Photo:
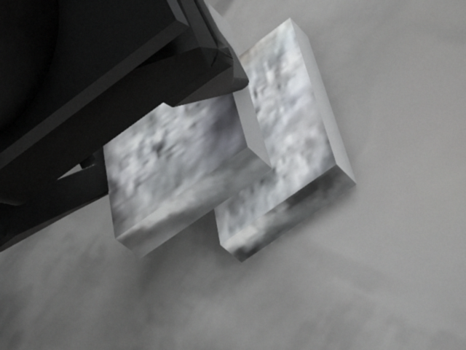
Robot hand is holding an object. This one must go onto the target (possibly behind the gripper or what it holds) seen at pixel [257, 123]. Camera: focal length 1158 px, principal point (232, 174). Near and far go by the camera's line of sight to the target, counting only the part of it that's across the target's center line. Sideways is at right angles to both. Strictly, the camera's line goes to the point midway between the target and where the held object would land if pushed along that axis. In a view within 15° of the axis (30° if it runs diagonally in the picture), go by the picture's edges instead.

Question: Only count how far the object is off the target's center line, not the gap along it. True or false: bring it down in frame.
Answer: False
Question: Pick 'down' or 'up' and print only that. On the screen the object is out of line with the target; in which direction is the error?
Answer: down
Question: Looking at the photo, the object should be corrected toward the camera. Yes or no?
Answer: Yes
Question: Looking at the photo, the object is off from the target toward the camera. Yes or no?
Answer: No
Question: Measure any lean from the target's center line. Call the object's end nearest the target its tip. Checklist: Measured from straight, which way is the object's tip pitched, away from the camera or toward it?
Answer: The tip is pitched 5° away from the camera.
